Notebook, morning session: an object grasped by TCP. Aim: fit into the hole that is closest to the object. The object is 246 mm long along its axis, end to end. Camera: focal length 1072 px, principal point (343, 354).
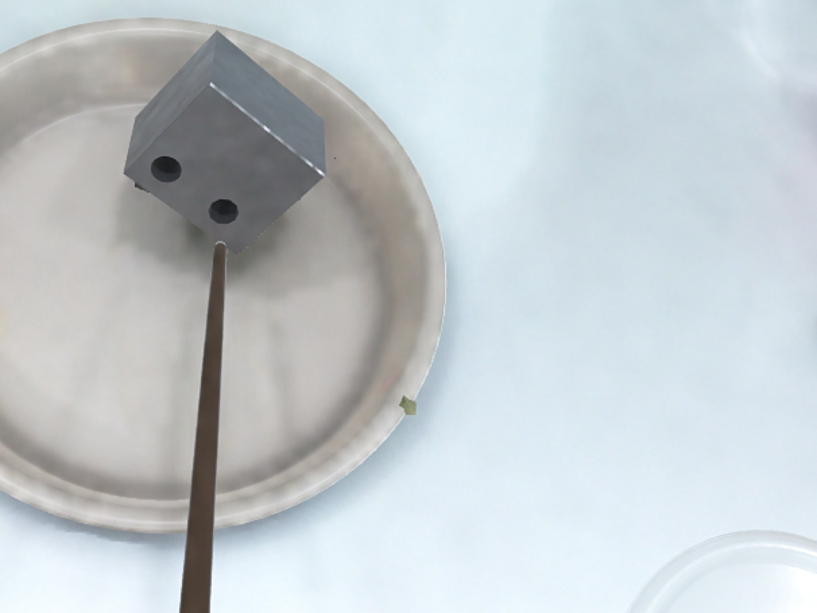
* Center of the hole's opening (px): (223, 211)
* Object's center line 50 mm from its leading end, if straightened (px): (211, 354)
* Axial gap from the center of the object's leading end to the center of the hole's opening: 20.7 mm

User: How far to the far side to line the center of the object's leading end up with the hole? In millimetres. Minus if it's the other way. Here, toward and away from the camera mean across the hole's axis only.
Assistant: 1.9

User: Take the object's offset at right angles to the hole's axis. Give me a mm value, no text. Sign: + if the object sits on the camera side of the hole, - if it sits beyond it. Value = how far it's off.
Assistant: 1.9
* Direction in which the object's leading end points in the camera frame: [-0.04, -0.71, 0.71]
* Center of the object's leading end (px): (220, 245)
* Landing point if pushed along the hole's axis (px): (223, 206)

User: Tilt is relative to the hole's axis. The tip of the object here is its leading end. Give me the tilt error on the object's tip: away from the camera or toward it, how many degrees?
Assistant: Toward the camera, 3°
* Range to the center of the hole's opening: 34.8 cm
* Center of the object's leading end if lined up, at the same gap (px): (220, 250)
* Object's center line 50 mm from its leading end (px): (212, 362)
